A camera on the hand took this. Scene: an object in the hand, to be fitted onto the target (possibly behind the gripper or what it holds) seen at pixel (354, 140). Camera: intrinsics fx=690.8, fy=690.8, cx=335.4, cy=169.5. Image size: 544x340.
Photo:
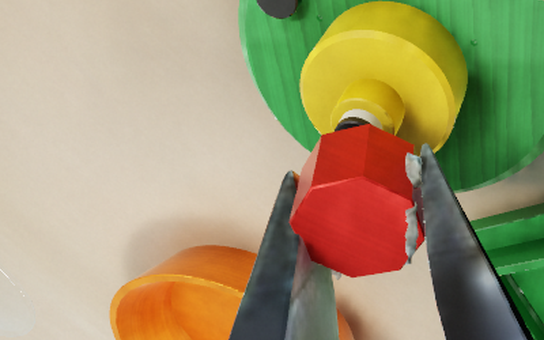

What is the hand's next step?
Swing the object's back end 11 deg to the left and 8 deg away from the viewer, pivoting on its leading end. Shift the object 4.1 mm to the left and 3.1 mm toward the viewer. Then guide it straight on.
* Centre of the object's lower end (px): [364, 174]
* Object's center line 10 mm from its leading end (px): [359, 211]
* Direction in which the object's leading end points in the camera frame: [0.11, -0.61, 0.79]
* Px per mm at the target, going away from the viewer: 4.3
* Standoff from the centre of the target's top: 3.1 mm
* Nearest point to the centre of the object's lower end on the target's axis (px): [348, 151]
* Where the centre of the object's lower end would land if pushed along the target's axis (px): [369, 162]
